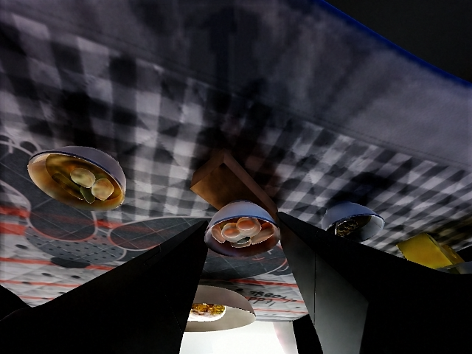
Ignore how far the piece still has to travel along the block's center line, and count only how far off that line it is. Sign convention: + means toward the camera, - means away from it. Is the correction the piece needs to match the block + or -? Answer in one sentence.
The correction is +.

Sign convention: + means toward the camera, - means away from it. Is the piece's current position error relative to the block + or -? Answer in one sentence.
The error is -.

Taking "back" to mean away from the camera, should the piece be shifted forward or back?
forward
